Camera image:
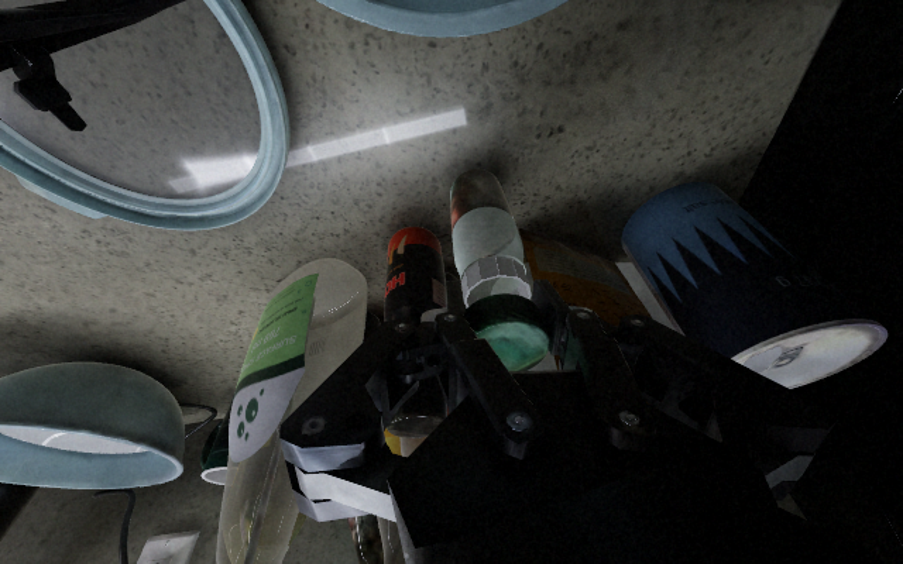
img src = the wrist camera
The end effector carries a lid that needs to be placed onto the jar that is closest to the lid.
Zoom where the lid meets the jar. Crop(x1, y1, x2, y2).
crop(420, 240, 570, 390)
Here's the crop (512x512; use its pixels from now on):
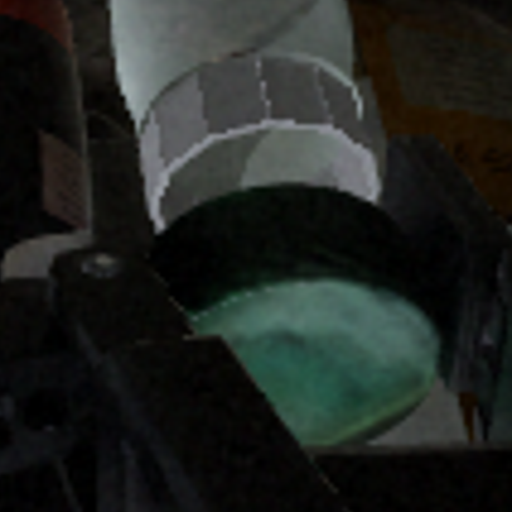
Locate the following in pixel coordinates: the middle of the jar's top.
(264, 199)
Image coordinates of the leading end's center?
(271, 285)
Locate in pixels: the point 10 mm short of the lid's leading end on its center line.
(282, 339)
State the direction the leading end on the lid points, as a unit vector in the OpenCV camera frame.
[-0.05, -0.65, 0.76]
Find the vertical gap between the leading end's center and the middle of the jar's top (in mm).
17.3
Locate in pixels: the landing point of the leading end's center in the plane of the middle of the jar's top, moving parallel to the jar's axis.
(252, 195)
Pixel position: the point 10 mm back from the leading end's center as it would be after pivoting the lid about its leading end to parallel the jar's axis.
(283, 344)
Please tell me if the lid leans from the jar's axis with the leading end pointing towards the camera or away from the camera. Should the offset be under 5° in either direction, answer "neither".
away
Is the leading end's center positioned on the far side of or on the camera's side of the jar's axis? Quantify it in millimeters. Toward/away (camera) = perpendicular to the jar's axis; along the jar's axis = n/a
1.7 mm to the camera's side
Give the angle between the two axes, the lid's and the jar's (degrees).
7
